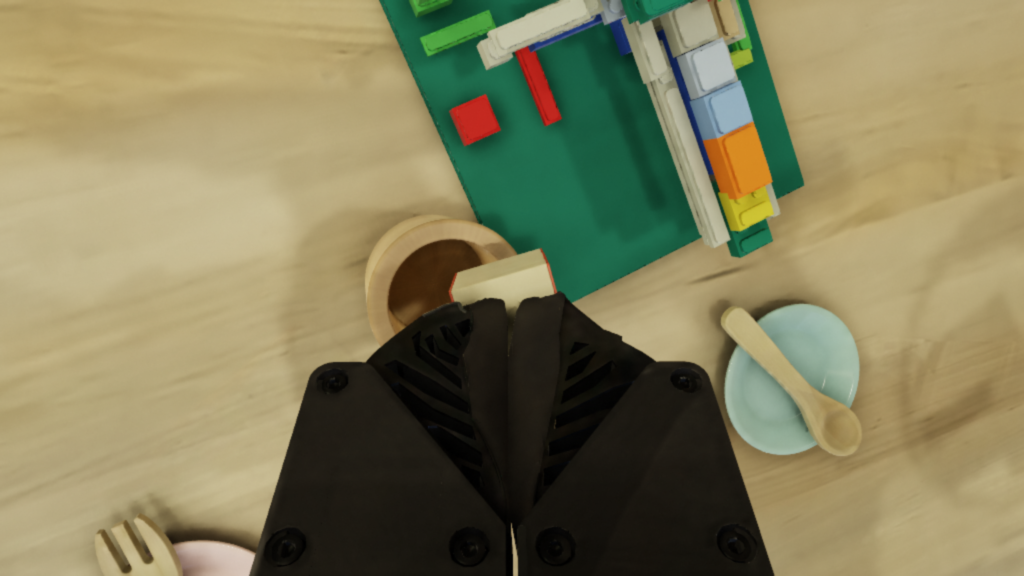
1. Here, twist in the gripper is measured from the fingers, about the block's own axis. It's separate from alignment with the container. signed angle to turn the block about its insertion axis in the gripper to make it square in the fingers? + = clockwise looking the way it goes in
+16.3°
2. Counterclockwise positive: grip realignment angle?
-16.3°
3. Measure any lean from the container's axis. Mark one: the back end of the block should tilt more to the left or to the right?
right
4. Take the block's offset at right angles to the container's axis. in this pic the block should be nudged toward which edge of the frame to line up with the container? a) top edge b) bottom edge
b
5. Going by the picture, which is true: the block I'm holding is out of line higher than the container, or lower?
higher
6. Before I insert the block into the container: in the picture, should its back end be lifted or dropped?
Lifted
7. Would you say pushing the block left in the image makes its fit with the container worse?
No
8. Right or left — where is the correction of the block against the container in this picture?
Left
